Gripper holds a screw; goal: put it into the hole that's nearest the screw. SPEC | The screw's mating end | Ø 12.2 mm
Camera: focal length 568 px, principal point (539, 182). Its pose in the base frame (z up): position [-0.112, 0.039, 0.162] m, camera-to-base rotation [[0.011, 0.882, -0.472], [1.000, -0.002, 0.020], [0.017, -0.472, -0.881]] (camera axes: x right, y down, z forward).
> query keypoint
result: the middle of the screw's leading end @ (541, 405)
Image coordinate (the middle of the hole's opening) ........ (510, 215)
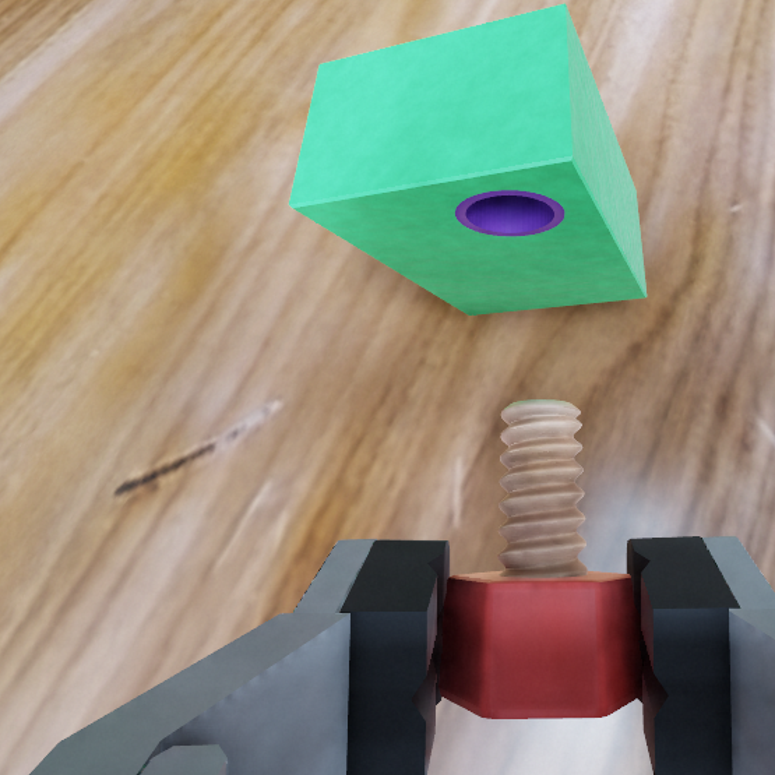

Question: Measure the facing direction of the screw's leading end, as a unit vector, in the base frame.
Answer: [-1.00, 0.01, -0.06]
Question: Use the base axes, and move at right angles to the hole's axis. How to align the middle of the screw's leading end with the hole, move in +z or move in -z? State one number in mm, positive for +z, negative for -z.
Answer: +7.9
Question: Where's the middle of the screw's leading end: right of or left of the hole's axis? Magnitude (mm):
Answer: 4.9 mm right
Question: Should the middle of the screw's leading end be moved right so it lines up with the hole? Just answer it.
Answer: no
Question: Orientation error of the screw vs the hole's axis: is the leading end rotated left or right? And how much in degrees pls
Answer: 0.5° right
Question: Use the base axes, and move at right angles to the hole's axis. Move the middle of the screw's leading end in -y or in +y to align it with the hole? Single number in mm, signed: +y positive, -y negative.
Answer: -4.9
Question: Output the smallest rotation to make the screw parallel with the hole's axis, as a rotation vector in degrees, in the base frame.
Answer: [0, 4, 0]
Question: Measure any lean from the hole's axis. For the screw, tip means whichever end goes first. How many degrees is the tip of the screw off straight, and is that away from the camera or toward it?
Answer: 3.6°, away from the camera
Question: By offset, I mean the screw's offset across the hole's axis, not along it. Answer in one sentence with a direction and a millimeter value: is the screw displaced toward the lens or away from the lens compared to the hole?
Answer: It is displaced 7.8 mm away from the lens.
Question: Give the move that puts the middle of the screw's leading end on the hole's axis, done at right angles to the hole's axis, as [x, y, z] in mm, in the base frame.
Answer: [0.0, -4.9, 7.9]
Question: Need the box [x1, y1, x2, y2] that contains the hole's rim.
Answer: [465, 195, 554, 232]
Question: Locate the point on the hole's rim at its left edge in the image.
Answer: (465, 215)
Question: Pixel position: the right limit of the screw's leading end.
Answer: (580, 405)
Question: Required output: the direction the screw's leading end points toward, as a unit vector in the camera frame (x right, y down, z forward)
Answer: [0.00, -0.85, 0.53]
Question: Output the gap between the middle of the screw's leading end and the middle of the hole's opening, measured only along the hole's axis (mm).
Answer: 28.6
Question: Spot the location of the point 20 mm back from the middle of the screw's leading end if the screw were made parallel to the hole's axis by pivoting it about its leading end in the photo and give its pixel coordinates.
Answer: (542, 561)
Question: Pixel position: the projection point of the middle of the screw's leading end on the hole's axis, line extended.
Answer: (507, 399)
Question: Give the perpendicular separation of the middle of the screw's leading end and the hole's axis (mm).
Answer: 9.3
